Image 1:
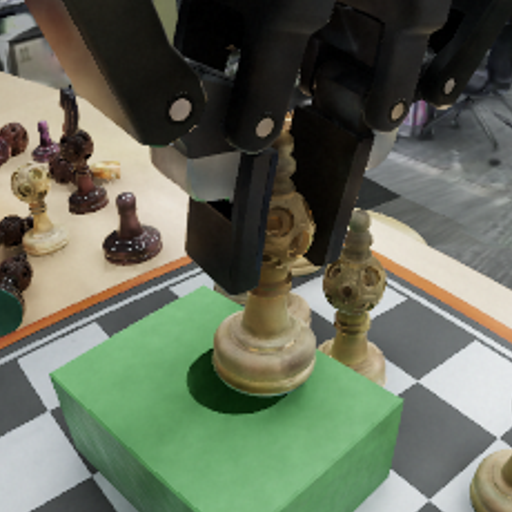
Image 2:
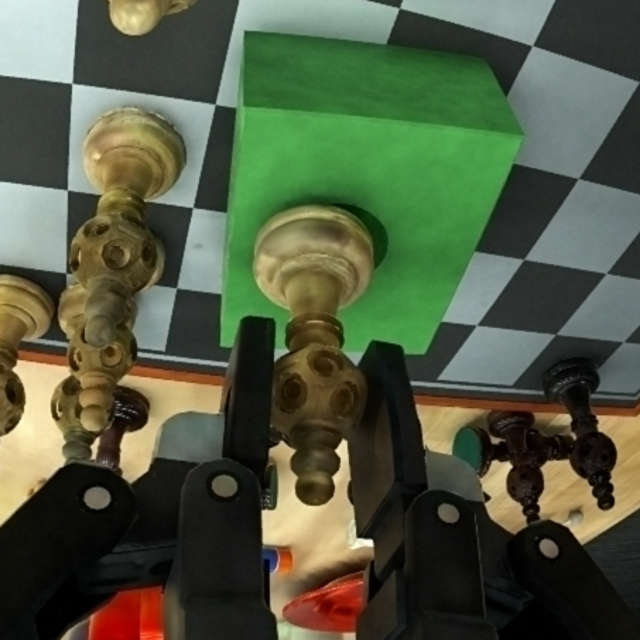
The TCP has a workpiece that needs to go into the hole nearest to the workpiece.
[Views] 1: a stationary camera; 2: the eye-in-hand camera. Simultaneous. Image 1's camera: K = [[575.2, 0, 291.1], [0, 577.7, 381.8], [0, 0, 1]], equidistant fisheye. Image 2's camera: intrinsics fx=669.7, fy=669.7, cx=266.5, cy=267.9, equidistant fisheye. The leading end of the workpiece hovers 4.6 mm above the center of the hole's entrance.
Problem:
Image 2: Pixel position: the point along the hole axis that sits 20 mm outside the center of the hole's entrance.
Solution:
[333, 310]
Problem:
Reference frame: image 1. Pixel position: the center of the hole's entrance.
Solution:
[240, 375]
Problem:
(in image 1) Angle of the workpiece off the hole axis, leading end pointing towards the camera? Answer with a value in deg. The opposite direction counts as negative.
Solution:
+1
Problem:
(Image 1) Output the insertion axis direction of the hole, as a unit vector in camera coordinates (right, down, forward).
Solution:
[0.00, 0.74, 0.68]
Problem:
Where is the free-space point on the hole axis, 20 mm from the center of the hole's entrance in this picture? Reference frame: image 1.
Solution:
[235, 320]
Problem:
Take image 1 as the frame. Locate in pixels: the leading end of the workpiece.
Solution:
[263, 364]
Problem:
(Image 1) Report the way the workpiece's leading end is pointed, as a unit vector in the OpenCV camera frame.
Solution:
[-0.06, 0.75, 0.66]
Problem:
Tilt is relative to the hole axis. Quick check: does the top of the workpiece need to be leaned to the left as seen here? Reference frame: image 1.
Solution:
Yes.
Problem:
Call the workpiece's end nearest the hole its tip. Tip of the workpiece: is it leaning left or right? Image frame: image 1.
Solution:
Left.
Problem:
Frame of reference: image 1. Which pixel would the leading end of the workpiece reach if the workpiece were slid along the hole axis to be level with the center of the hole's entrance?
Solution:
[264, 376]
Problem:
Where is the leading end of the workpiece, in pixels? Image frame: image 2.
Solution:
[313, 246]
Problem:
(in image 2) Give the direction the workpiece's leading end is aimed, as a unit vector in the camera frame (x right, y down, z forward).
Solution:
[0.03, -0.71, 0.70]
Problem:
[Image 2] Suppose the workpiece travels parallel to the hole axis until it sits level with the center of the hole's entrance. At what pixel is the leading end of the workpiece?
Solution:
[312, 232]
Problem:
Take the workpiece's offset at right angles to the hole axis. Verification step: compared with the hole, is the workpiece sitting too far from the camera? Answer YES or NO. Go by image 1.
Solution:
NO
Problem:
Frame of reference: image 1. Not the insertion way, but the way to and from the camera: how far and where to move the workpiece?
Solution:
1 mm farther from the camera
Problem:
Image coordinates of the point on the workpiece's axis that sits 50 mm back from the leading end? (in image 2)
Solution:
[317, 423]
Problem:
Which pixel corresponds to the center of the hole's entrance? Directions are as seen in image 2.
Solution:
[326, 248]
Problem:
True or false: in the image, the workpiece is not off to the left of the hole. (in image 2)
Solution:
False
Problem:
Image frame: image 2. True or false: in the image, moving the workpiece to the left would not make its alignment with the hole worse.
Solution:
False
